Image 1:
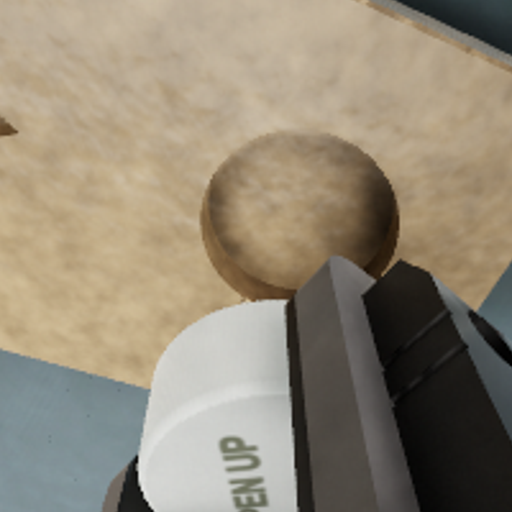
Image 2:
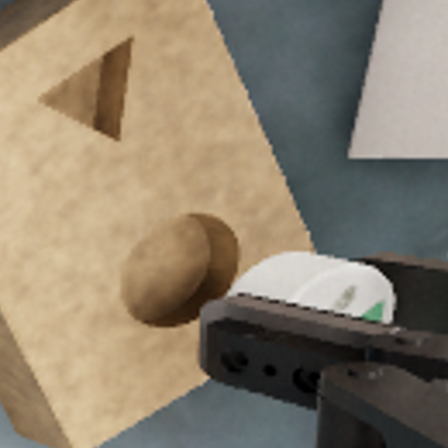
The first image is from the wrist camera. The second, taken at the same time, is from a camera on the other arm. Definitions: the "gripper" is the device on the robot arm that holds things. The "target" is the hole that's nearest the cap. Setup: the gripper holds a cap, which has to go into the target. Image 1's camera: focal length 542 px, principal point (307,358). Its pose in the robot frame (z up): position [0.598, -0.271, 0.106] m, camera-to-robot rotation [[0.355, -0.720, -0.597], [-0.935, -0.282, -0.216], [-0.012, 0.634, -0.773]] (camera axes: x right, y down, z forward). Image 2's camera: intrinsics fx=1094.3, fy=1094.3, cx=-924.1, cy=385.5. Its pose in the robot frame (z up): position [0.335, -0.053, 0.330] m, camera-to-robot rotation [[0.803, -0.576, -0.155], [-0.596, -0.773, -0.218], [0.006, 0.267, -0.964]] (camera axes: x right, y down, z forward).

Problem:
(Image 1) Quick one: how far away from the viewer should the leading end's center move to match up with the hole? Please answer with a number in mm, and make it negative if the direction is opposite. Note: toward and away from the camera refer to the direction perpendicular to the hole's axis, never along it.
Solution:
-8

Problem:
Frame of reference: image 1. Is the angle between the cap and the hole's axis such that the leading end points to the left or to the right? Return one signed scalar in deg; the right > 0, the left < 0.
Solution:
-5

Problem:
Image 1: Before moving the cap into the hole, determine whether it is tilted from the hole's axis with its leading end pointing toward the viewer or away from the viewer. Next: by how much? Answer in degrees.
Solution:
1 degree toward
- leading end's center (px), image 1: (274,397)
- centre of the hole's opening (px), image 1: (299,232)
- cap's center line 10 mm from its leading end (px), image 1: (276,458)
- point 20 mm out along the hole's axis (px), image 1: (296,298)
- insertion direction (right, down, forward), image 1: [0.01, -0.63, 0.77]
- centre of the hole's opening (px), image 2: (179,271)
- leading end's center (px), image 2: (273,310)
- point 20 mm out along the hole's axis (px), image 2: (252,283)
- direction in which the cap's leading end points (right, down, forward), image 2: [-0.06, -0.33, 0.94]
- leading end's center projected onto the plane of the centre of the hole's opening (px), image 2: (154,288)
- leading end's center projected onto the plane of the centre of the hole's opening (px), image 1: (285,271)

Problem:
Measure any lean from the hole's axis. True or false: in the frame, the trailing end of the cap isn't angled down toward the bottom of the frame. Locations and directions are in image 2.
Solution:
False

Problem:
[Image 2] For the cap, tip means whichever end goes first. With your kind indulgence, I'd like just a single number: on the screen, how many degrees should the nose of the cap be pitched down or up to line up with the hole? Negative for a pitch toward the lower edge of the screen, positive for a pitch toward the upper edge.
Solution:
-3°
